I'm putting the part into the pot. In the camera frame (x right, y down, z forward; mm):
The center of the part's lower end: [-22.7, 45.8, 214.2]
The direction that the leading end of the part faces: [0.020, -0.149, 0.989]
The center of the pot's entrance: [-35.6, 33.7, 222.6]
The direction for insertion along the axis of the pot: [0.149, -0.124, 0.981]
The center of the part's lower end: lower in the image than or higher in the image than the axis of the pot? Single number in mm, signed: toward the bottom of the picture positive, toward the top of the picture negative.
10.9

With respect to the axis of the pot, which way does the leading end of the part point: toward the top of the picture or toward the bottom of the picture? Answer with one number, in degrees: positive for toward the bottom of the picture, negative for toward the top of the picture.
-1

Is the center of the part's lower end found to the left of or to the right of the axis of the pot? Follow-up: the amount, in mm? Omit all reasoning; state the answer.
14.2 mm right

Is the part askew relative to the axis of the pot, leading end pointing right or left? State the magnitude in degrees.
7 deg left
